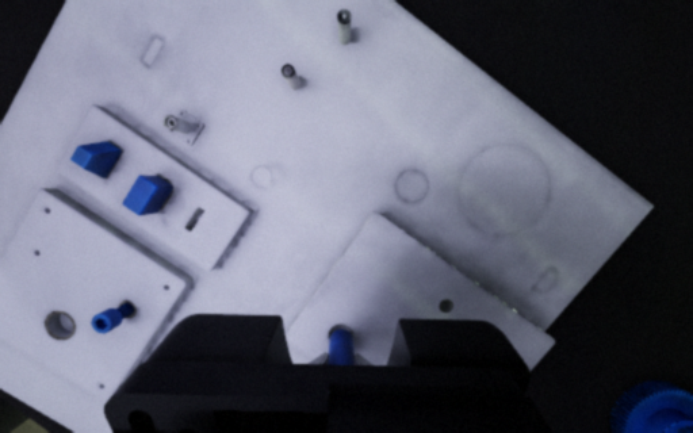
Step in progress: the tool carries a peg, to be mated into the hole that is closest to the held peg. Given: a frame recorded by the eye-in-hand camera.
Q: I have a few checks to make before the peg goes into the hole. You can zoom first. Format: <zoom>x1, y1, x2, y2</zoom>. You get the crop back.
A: <zoom>250, 260, 390, 400</zoom>
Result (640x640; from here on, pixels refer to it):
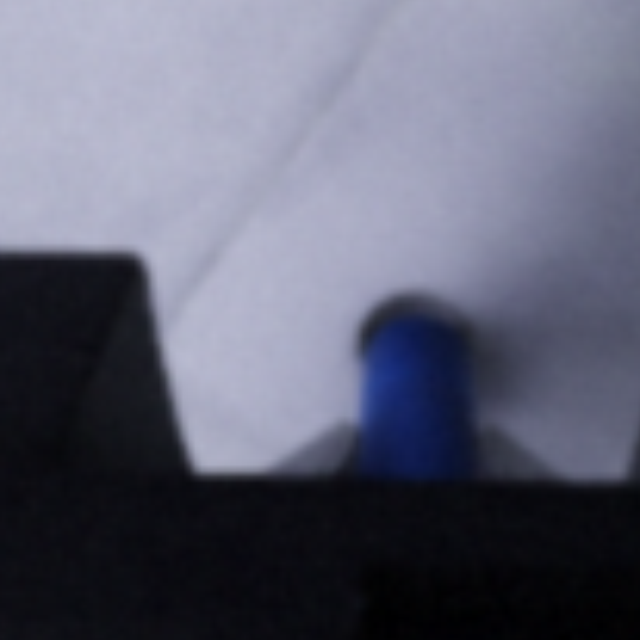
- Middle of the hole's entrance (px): (416, 347)
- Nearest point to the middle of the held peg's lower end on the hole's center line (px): (416, 355)
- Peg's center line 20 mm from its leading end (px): (415, 459)
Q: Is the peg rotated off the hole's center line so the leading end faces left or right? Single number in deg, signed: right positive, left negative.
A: 0
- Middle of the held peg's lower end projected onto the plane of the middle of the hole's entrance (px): (419, 358)
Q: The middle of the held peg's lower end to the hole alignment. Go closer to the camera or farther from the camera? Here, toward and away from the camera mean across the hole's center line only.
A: Closer
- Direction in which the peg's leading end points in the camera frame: [0.00, -0.13, 0.99]
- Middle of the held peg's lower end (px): (418, 365)
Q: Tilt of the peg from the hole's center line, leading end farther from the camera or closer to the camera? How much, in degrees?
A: 0 deg
